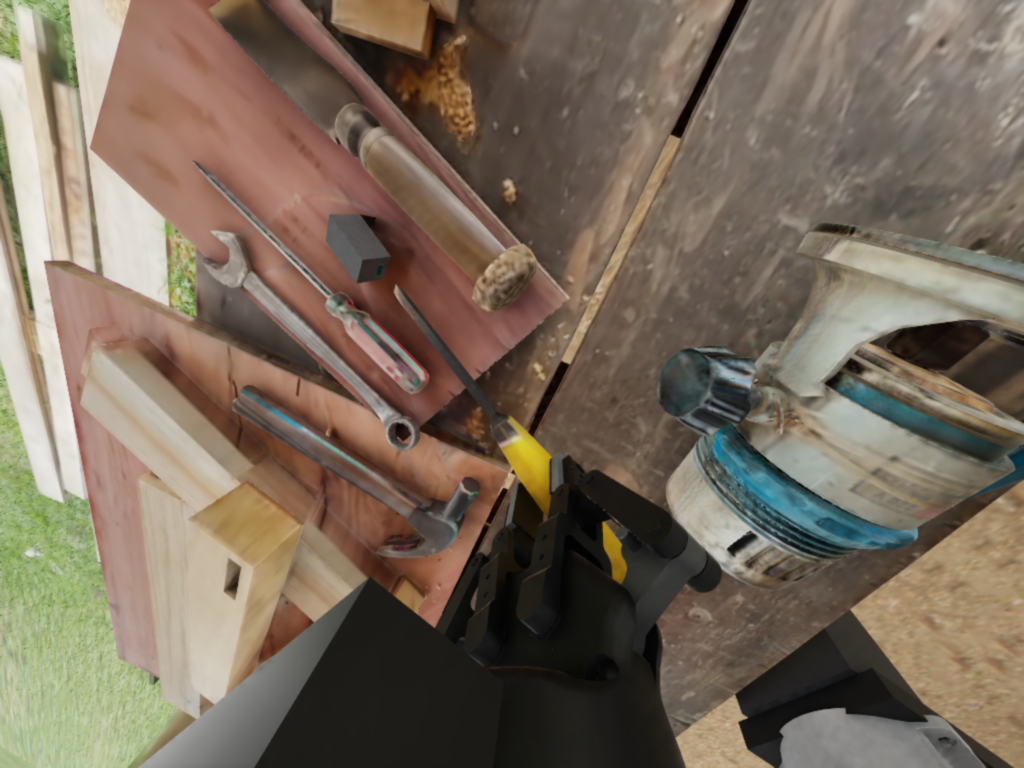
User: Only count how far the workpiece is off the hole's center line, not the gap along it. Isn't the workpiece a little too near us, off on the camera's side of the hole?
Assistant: No

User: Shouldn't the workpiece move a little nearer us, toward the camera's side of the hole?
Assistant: Yes

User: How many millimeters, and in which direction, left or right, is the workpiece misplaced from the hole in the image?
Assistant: 2 mm, right

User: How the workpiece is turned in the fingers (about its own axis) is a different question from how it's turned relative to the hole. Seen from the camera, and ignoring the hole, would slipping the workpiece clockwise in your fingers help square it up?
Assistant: Yes

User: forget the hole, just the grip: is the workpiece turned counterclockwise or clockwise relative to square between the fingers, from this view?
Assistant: counterclockwise

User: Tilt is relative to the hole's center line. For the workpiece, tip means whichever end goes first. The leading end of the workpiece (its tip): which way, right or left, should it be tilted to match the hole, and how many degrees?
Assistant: Right, 2°

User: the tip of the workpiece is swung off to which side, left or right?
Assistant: left

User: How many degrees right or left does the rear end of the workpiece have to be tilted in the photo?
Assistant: 2° left.
